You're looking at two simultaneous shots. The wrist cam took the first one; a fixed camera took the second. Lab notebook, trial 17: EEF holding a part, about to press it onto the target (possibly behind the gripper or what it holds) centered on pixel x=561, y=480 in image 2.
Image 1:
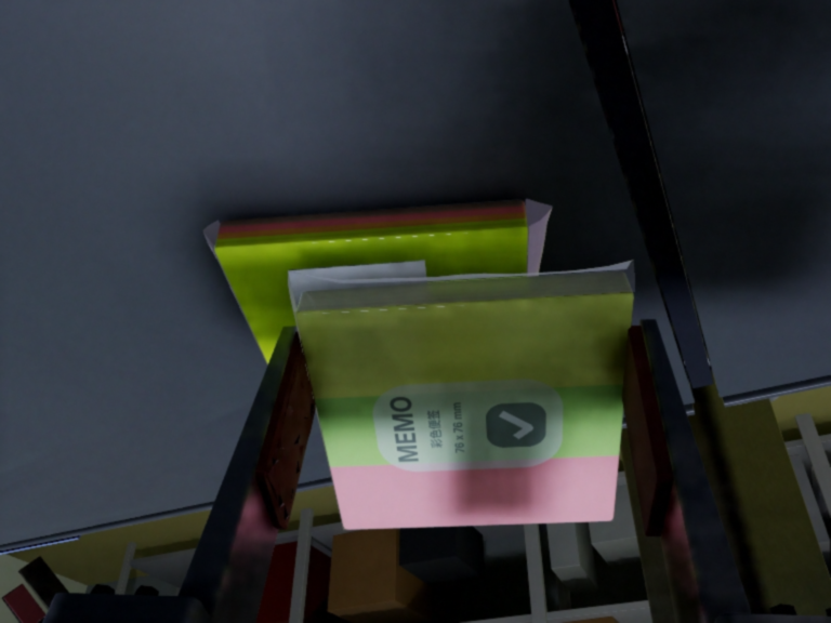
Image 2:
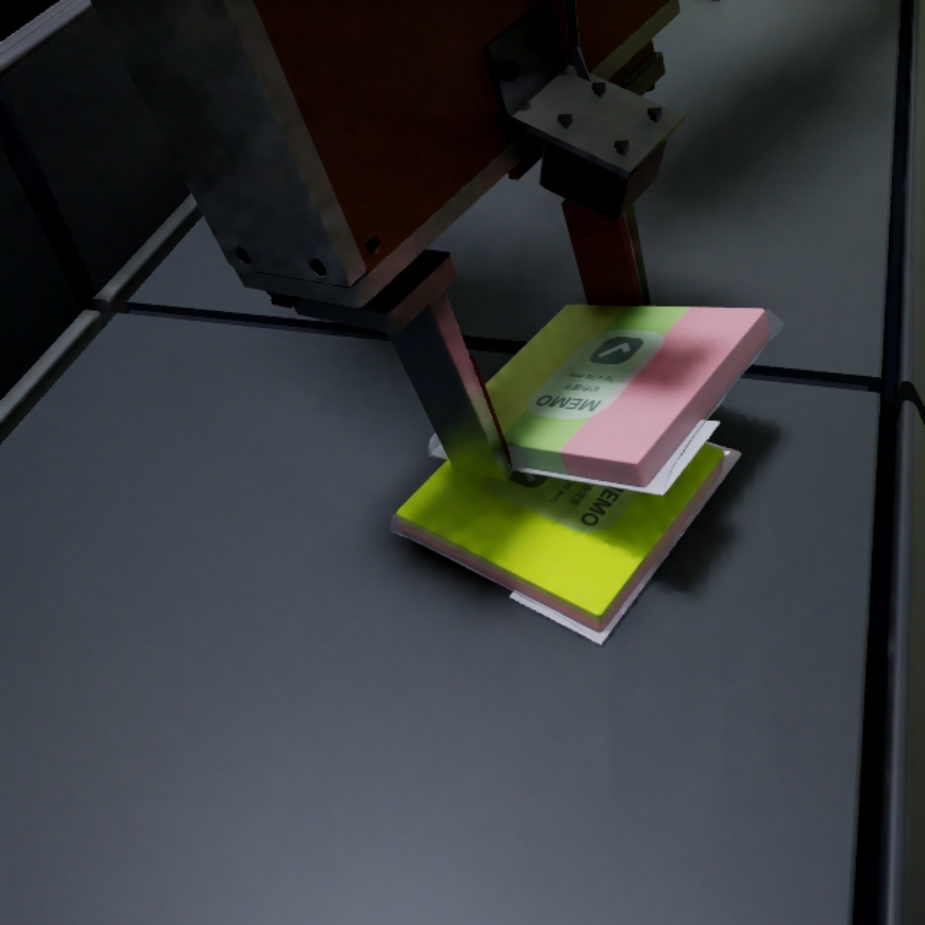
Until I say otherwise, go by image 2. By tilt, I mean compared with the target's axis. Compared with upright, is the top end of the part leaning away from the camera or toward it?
away
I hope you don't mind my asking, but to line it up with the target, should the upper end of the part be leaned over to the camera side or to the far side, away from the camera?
Camera side
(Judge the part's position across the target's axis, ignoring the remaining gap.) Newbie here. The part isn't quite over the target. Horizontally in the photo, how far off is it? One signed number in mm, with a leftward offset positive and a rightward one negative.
-15.4 mm
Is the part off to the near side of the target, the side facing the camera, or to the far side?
far
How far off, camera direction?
14.6 mm too far from the camera.
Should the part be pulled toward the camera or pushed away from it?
pulled
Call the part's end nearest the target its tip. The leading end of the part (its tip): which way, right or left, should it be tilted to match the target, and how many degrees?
Left, 14°
